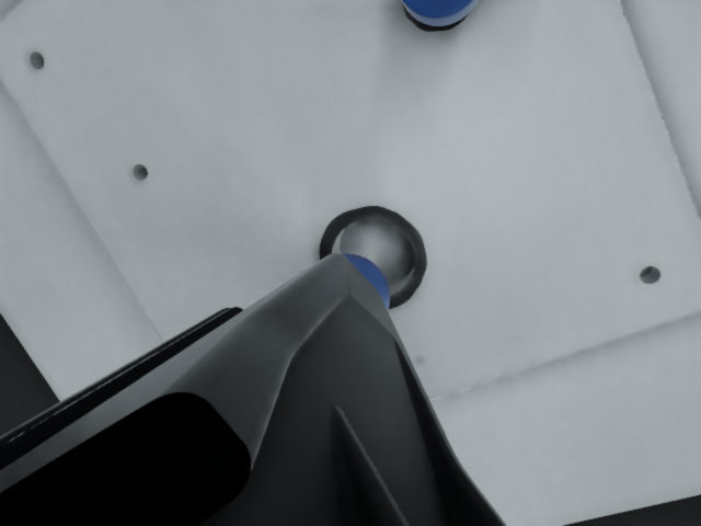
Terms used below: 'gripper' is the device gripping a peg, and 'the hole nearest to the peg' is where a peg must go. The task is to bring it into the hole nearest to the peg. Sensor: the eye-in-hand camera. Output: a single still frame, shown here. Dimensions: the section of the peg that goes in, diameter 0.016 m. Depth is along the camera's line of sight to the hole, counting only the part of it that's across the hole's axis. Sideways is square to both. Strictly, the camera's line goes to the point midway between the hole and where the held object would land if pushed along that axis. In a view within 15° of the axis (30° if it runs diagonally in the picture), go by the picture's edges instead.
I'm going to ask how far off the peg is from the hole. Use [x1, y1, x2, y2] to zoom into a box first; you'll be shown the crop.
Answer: [260, 170, 480, 390]
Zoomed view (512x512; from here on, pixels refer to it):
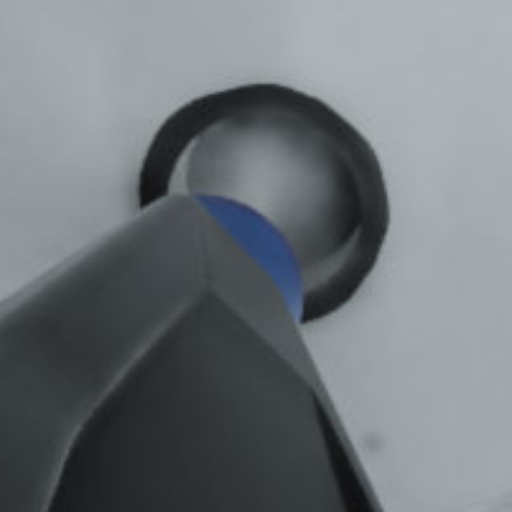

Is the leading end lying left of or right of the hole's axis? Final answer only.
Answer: Left

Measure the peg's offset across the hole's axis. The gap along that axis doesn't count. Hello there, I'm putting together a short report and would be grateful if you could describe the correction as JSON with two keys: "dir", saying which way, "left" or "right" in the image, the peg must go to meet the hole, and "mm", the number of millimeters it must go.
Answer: {"dir": "right", "mm": 1}

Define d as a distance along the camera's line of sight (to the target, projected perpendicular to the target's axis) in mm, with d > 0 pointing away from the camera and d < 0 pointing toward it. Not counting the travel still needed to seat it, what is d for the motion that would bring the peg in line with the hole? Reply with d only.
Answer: -6

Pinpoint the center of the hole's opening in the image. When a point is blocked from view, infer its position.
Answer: [262, 209]

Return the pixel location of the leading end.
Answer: [208, 288]

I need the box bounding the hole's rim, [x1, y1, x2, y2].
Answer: [168, 113, 360, 301]

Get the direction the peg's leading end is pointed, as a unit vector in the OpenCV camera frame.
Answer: [0.22, -0.23, 0.95]

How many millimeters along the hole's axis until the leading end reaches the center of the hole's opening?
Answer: 8 mm

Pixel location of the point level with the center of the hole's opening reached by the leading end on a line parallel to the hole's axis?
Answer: [226, 257]
